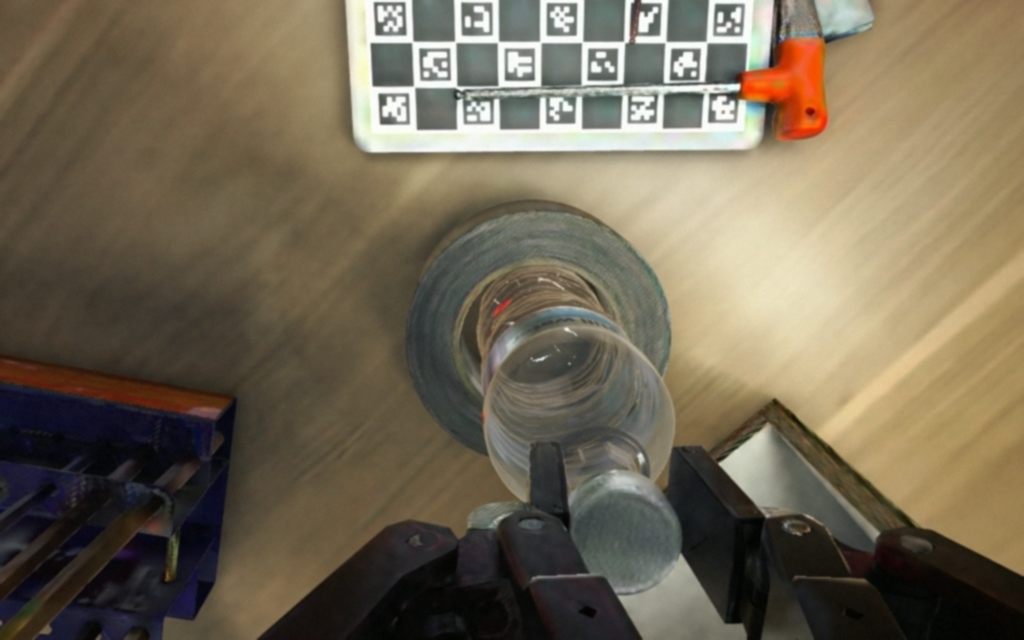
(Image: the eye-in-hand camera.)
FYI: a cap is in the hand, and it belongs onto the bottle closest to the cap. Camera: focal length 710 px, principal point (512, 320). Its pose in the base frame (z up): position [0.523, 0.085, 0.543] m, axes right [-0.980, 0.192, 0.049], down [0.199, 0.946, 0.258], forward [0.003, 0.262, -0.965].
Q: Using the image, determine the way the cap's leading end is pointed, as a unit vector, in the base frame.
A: [0.01, 0.04, -1.00]
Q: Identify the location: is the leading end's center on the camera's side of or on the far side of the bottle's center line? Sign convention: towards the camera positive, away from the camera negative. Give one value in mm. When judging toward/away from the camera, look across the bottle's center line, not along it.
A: +6.2
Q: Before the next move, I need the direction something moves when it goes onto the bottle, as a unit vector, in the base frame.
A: [0.00, 0.00, -1.00]
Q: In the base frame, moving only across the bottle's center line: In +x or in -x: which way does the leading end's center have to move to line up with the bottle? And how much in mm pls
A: -x, 0.6 mm
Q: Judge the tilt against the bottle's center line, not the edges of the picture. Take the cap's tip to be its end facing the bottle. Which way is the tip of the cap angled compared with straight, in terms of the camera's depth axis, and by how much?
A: Away from the camera, 2°
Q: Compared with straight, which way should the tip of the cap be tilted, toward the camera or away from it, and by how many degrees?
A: Toward the camera, 2°
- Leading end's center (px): (616, 522)
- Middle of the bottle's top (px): (603, 489)
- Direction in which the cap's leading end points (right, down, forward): [-0.05, -0.22, 0.97]
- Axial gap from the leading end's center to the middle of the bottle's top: 26.5 mm
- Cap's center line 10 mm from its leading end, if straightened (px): (625, 546)
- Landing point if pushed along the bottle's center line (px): (597, 469)
